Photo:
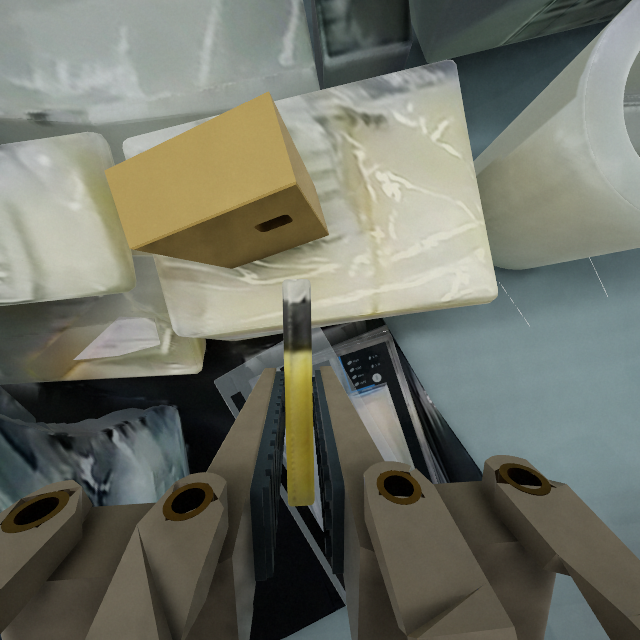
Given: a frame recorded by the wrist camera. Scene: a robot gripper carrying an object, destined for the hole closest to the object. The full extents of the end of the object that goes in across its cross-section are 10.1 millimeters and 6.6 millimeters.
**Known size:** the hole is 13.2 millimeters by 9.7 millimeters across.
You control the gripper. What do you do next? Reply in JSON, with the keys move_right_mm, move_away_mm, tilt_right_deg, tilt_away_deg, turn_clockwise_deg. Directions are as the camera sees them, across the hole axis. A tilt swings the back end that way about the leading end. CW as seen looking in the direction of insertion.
{"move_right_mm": -1.9, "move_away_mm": 2.8, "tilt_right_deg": 16, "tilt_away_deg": -3, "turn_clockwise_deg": -14}
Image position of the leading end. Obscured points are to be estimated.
[296, 279]
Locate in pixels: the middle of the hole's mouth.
[274, 223]
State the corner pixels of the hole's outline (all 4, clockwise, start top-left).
[252, 226], [286, 213], [294, 221], [262, 233]
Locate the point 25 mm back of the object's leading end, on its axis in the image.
[298, 349]
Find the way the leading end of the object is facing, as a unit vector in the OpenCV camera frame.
[-0.02, -1.00, -0.07]
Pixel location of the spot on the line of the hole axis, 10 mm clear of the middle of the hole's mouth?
[282, 250]
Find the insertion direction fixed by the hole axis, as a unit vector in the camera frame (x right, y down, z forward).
[-0.29, -0.96, -0.04]
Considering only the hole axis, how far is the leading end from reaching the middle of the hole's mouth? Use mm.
21.8 mm
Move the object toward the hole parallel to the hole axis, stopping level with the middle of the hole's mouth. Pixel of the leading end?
[278, 219]
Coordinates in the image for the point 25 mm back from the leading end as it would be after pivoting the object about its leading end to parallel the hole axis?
[316, 346]
